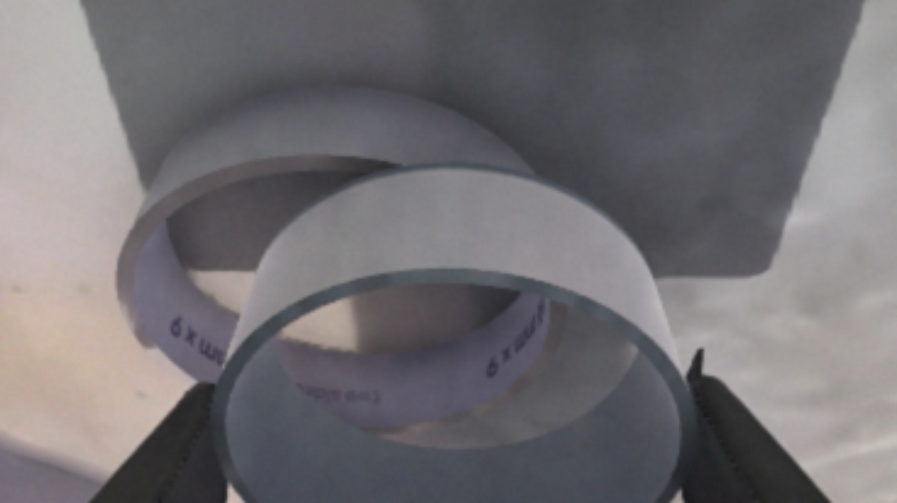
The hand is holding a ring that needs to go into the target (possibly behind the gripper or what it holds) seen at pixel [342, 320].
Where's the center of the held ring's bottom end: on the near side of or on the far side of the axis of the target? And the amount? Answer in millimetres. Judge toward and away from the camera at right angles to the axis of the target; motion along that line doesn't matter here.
near side, 9.7 mm

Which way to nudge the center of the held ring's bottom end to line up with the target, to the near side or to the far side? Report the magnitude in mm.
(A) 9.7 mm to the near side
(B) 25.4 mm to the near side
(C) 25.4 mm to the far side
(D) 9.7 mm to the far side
D

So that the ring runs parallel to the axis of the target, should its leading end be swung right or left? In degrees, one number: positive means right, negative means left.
-1

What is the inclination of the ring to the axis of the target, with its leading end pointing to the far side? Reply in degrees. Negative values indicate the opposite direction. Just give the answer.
8

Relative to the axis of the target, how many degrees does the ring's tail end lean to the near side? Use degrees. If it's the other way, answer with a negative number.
8

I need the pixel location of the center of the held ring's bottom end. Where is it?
(452, 327)

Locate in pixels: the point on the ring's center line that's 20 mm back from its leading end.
(450, 452)

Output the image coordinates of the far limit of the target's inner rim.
(341, 428)

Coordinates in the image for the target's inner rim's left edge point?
(134, 305)

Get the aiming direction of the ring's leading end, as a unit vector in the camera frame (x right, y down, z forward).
[0.03, -0.46, 0.89]

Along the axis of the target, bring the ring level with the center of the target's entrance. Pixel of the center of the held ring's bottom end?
(453, 291)

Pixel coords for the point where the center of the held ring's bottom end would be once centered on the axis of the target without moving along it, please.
(337, 356)
